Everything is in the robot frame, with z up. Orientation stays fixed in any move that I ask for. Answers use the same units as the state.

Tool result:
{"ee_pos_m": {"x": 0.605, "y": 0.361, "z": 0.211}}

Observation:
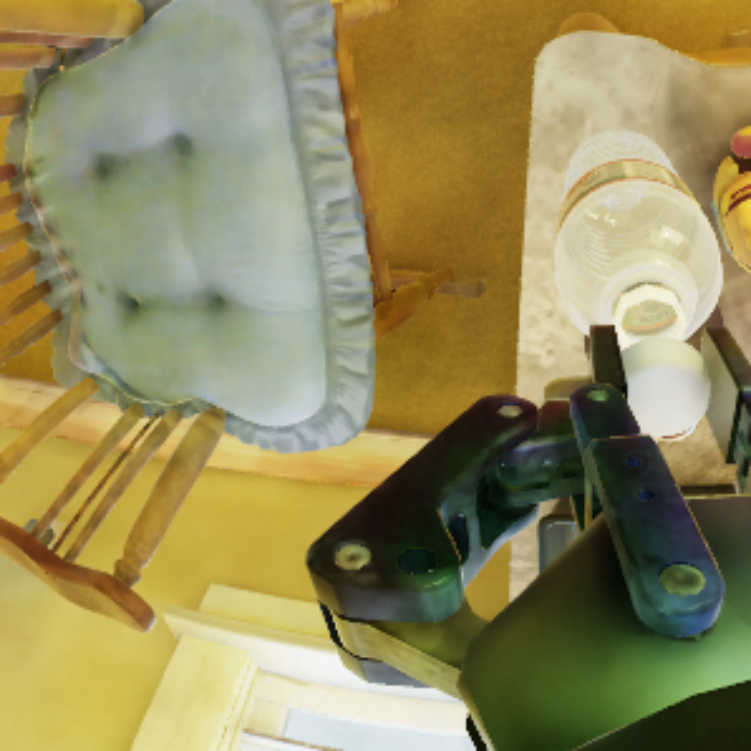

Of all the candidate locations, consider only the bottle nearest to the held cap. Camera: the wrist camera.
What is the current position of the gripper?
{"x": 0.605, "y": 0.361, "z": 0.211}
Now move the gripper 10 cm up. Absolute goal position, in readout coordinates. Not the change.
{"x": 0.605, "y": 0.361, "z": 0.311}
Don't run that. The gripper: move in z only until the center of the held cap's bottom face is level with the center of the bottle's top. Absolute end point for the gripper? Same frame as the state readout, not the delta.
{"x": 0.605, "y": 0.361, "z": 0.188}
